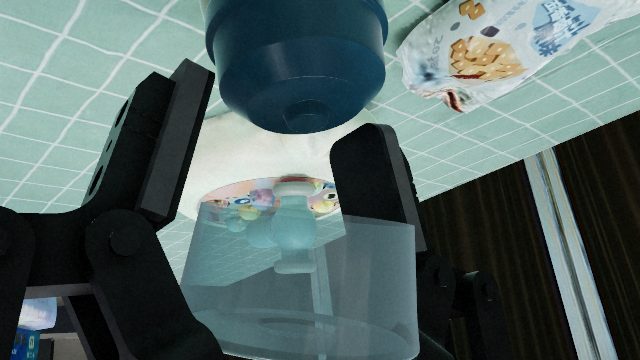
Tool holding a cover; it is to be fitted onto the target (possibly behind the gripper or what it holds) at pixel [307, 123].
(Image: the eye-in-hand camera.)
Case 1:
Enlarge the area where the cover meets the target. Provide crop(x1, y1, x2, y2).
crop(160, 20, 470, 330)
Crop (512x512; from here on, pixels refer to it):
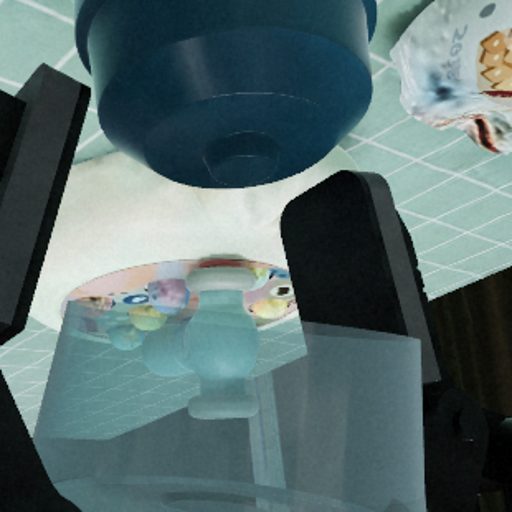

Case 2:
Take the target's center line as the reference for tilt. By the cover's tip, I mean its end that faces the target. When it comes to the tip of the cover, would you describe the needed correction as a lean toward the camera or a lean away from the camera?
Away

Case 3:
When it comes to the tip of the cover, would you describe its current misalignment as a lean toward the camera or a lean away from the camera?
Toward

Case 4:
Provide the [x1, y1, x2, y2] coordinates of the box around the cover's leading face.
[66, 299, 421, 341]

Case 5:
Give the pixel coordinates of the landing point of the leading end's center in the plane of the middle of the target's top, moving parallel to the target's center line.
[227, 162]

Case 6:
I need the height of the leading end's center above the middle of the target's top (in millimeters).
24.7

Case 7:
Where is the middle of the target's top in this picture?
[243, 171]

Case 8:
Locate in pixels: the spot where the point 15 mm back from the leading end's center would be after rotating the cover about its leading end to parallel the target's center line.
[256, 431]

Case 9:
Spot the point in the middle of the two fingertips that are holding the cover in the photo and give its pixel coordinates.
[199, 146]

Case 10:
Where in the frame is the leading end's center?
[244, 321]

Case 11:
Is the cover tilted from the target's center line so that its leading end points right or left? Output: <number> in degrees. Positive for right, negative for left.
13

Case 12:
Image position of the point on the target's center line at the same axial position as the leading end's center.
[261, 327]

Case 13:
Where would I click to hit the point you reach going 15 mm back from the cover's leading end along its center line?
[232, 432]

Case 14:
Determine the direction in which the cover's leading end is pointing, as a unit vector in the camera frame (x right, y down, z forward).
[0.11, -0.99, 0.11]

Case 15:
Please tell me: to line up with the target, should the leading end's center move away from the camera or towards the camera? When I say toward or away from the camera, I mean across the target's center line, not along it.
away
